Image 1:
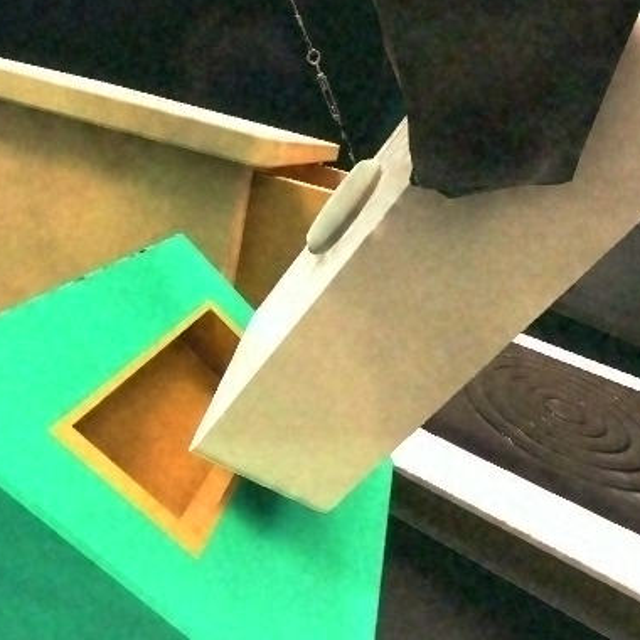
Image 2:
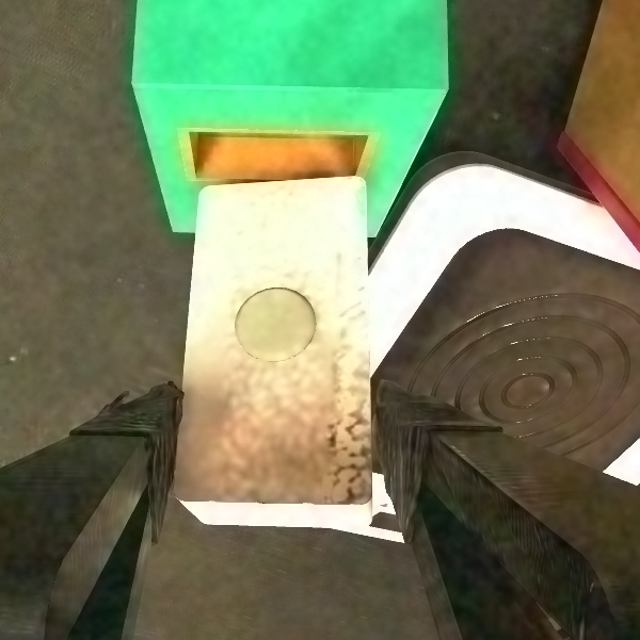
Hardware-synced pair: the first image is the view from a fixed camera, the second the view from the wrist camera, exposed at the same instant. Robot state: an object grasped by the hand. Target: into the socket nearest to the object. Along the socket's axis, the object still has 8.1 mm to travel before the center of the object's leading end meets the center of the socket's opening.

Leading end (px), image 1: (280, 401)
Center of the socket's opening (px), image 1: (205, 399)
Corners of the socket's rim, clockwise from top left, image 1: (71, 425), (210, 307), (284, 384), (198, 537)
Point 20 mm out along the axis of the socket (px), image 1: (290, 336)
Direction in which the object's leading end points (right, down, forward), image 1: [-0.63, 0.71, 0.32]
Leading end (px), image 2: (286, 208)
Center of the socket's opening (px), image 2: (276, 158)
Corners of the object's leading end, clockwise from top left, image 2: (201, 184), (364, 174), (365, 231), (219, 237)
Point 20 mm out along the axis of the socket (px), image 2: (274, 244)
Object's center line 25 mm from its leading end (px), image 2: (283, 305)
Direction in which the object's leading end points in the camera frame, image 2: [0.06, -0.92, 0.39]
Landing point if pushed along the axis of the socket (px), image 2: (287, 175)
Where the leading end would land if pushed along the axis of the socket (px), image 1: (248, 423)
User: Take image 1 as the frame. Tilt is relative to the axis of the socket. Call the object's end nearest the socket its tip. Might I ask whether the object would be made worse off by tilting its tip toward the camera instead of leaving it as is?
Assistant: No
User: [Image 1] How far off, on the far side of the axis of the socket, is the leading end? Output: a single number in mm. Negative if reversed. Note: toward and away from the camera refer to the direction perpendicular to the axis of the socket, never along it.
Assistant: 5.0
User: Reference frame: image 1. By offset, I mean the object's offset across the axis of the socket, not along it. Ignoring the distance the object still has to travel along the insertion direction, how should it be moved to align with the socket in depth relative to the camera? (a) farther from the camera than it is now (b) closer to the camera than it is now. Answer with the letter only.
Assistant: b
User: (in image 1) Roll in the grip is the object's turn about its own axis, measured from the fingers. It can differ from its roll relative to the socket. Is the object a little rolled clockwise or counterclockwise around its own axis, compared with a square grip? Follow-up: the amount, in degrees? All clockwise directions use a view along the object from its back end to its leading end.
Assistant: 10° counterclockwise
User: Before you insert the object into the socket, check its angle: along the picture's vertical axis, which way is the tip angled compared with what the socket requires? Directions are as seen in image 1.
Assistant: Down
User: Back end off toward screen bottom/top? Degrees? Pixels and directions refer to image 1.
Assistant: Toward screen top, 12°
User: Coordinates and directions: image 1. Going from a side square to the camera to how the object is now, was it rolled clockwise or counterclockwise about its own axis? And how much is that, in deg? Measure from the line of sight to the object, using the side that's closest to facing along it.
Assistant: 18° counterclockwise
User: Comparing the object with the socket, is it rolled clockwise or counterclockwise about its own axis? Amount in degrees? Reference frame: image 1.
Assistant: 9° counterclockwise
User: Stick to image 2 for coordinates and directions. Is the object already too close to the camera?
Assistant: No
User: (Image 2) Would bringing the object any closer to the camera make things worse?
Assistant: No
